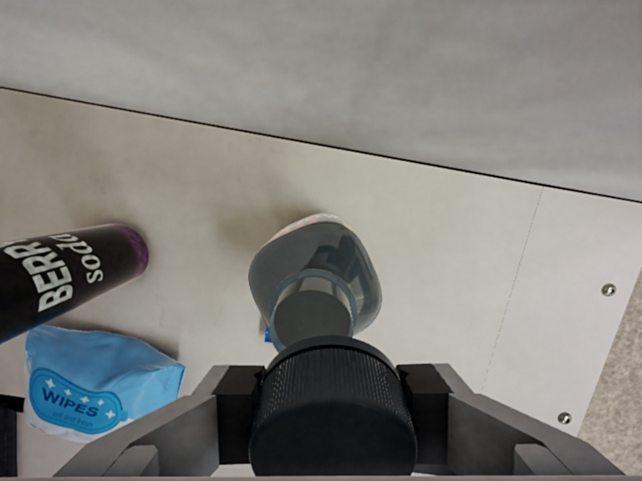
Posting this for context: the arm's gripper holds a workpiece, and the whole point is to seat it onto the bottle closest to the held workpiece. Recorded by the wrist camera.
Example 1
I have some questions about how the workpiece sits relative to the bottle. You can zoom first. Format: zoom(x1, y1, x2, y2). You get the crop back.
zoom(270, 211, 540, 481)
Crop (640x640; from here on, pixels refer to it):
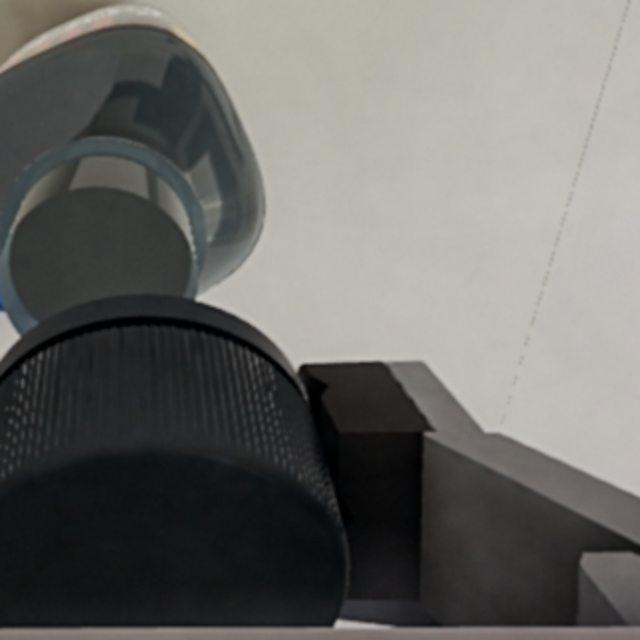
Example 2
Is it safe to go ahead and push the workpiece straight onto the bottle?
Not yet. Tilt the workpiece's tail end 10 deg towards the camera, pivoting on its leading end. Shift the workpiece 7.0 mm left and 2.5 mm towards the camera. Then guide it straight on.
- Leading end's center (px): [143, 428]
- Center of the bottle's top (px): [98, 282]
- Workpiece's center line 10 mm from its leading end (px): [146, 507]
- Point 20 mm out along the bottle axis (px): [90, 353]
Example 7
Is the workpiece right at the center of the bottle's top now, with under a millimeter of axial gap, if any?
No
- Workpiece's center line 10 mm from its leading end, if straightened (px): [145, 493]
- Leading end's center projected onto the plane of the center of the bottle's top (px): [140, 298]
